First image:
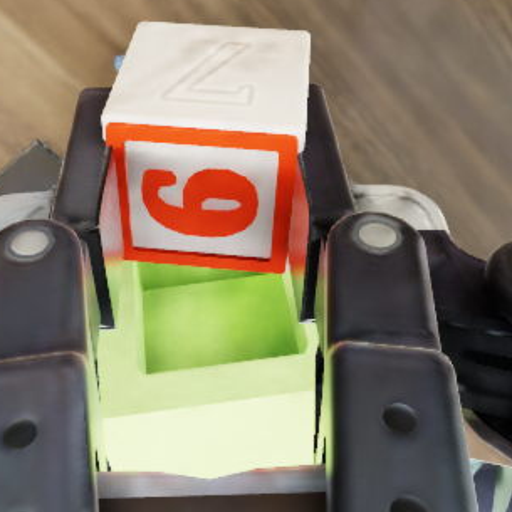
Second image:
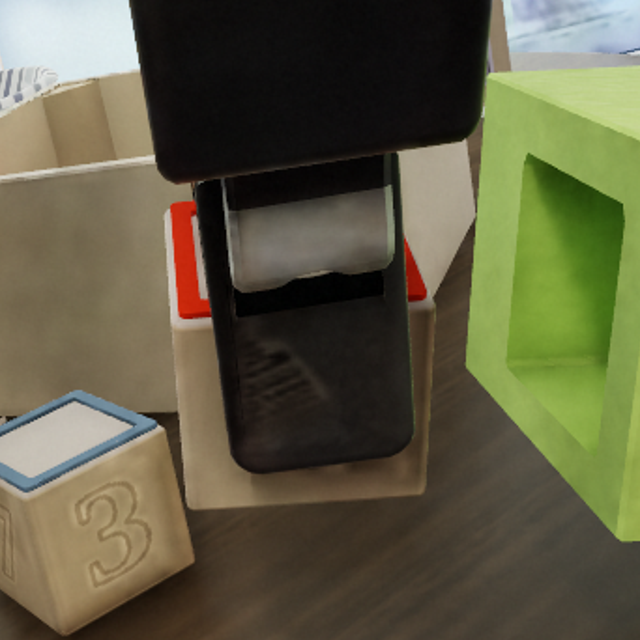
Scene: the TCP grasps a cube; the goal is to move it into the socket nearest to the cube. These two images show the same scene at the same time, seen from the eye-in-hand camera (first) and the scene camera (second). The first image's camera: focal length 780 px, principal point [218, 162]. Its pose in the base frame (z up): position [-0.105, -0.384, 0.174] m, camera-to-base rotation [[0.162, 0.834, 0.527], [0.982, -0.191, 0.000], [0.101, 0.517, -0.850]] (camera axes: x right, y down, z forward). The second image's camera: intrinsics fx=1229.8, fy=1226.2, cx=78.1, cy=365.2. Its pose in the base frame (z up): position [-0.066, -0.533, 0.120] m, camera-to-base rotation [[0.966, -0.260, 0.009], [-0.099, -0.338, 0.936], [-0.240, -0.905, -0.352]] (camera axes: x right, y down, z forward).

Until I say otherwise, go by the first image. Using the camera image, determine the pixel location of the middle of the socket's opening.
[215, 294]
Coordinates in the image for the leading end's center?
[211, 210]
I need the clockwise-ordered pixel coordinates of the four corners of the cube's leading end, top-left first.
[145, 153], [297, 165], [290, 279], [112, 263]
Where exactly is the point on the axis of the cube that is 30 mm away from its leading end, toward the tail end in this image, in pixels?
[211, 71]
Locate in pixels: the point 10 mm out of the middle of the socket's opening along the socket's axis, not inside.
[211, 262]
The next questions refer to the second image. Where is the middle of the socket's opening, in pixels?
[558, 296]
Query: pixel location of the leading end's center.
[407, 335]
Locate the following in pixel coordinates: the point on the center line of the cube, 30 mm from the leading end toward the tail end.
[176, 354]
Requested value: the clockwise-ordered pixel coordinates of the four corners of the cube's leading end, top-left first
[389, 179], [438, 296], [426, 500], [384, 366]
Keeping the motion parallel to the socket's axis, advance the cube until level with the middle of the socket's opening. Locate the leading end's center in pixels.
[551, 329]
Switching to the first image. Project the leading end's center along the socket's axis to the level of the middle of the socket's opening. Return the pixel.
[217, 274]
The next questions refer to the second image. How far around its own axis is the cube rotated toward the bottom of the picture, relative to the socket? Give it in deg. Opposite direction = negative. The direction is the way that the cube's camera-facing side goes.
+13
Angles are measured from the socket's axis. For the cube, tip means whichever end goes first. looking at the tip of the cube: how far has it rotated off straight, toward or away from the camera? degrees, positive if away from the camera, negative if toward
-5°
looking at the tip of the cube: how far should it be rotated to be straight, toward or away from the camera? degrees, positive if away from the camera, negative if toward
+5°
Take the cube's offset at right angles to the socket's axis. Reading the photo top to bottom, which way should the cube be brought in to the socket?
Toward the top
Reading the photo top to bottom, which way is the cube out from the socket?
Toward the bottom
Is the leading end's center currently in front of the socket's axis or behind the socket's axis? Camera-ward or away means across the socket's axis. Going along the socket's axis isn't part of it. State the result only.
Behind
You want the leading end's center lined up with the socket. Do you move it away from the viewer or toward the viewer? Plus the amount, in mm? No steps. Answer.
Toward, 2.6 mm
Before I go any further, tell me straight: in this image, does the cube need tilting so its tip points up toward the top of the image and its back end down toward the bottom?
No
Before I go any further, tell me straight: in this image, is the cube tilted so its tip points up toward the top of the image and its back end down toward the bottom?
Yes
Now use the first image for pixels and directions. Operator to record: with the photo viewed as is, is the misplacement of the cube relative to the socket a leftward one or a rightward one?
Rightward
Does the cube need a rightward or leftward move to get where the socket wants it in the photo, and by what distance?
Leftward, 0.9 mm
